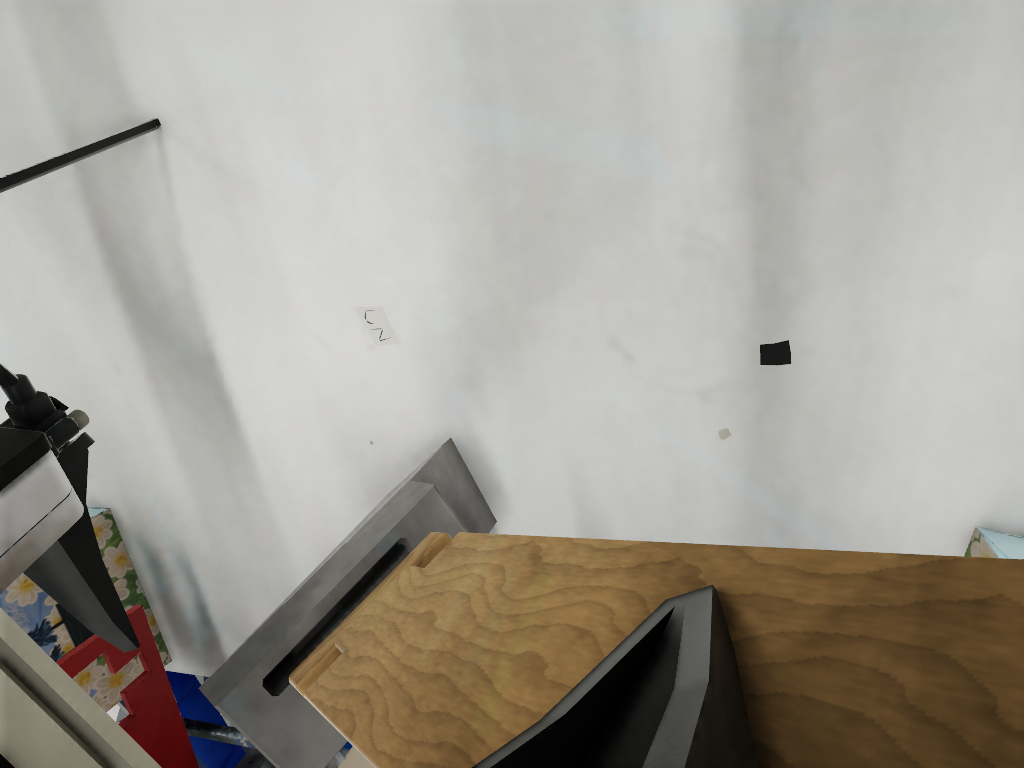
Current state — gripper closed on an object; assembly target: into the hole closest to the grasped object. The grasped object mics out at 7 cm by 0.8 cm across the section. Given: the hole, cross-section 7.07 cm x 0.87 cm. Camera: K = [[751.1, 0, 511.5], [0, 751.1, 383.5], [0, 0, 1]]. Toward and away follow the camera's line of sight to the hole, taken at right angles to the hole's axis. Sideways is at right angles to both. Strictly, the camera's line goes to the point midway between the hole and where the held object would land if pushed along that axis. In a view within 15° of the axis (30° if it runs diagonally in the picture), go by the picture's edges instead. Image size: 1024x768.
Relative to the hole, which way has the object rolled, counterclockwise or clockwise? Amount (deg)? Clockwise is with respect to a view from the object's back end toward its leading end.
0°
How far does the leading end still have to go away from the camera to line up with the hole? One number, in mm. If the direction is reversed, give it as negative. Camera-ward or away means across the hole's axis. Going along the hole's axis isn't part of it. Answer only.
-1.1
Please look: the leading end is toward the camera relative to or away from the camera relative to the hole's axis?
away
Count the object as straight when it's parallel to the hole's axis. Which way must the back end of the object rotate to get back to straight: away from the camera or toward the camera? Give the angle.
Away from the camera, 11°
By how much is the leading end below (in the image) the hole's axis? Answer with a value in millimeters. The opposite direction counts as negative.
-5.7
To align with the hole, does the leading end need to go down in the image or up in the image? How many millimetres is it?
down, 5.7 mm
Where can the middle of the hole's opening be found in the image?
(342, 612)
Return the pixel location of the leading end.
(370, 607)
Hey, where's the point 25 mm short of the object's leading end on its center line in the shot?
(392, 615)
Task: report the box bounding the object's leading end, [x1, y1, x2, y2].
[285, 529, 445, 694]
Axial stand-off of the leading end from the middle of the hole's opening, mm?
14.4 mm
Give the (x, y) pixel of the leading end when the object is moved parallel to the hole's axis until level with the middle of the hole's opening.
(353, 599)
